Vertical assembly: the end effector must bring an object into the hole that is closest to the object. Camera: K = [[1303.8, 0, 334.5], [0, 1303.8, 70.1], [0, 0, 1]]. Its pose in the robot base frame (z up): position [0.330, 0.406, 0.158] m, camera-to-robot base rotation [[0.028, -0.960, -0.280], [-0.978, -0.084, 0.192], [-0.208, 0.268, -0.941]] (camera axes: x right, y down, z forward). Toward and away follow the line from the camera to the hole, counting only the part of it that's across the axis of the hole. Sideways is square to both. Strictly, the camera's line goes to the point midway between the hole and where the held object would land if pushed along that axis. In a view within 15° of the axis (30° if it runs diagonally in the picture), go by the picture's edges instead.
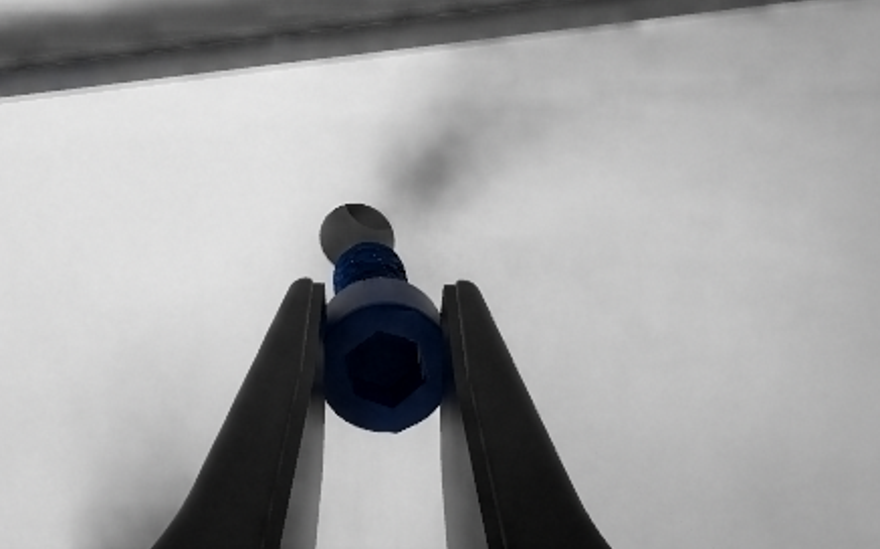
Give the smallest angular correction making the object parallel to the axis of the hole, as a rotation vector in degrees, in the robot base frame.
[-13, -8, 0]
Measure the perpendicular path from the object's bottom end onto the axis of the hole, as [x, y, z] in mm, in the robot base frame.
[0.5, 3.0, 0.0]
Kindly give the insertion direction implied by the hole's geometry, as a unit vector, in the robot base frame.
[0.00, 0.00, -1.00]
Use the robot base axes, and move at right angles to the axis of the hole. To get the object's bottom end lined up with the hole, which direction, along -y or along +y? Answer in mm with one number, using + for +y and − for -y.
3.0
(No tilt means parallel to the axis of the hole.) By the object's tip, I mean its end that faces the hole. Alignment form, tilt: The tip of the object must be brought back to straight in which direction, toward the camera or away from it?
The tip must be brought back 12.0° toward the camera.
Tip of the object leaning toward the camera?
No
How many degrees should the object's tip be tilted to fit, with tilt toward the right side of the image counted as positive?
9.7°
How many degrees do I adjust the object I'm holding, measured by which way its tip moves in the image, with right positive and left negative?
9.7°
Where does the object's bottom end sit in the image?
(368, 275)
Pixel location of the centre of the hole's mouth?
(356, 239)
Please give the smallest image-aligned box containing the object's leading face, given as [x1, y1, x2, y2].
[332, 240, 404, 309]
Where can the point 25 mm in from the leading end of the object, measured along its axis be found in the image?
(383, 357)
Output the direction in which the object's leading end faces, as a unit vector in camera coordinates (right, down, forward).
[-0.03, -0.15, 0.99]
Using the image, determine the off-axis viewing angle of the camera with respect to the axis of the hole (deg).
25.6°
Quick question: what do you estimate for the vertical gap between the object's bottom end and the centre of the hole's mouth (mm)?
8.4 mm
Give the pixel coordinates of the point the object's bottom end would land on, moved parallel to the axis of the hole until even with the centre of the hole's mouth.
(381, 246)
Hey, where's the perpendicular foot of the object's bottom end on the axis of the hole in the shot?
(342, 268)
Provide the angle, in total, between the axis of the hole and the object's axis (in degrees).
15.4°
